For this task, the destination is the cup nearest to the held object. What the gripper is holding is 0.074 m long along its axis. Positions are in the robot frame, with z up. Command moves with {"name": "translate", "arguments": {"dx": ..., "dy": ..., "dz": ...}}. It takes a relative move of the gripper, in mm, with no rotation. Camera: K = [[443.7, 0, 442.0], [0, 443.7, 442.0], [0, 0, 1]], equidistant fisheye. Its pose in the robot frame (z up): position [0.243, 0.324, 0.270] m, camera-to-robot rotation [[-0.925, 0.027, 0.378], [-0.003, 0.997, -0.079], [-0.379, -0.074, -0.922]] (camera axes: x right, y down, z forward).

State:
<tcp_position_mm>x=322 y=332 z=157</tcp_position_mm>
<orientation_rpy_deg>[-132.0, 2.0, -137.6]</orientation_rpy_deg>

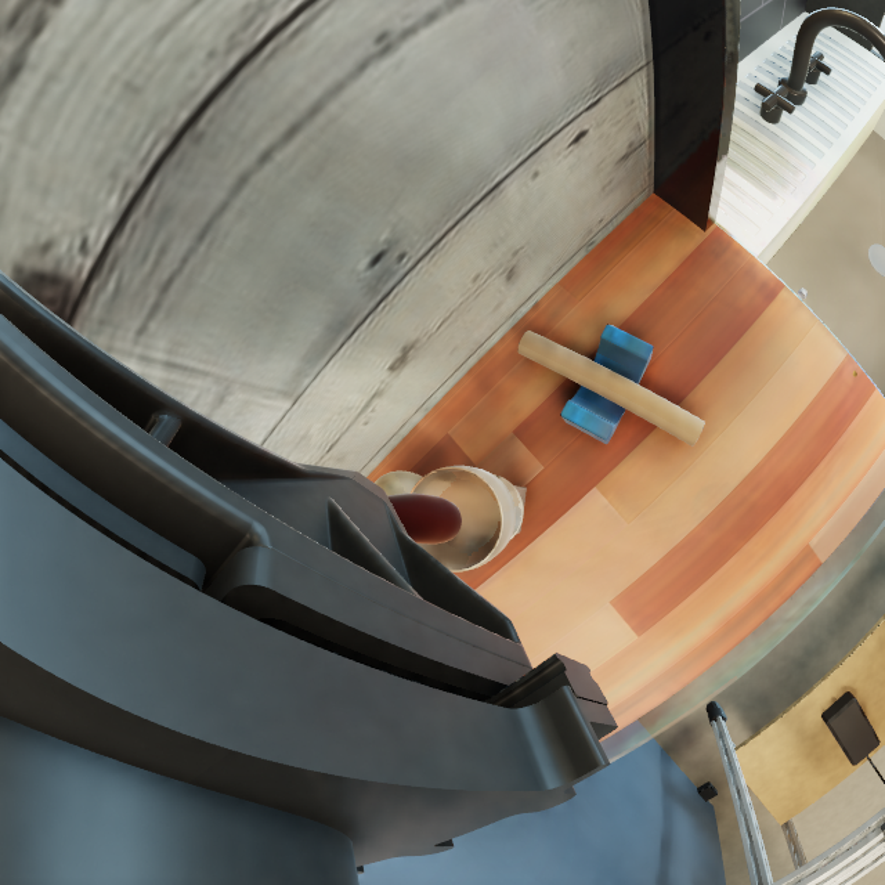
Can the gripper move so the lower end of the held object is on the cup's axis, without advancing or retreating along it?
{"name": "translate", "arguments": {"dx": 2, "dy": 1, "dz": 0}}
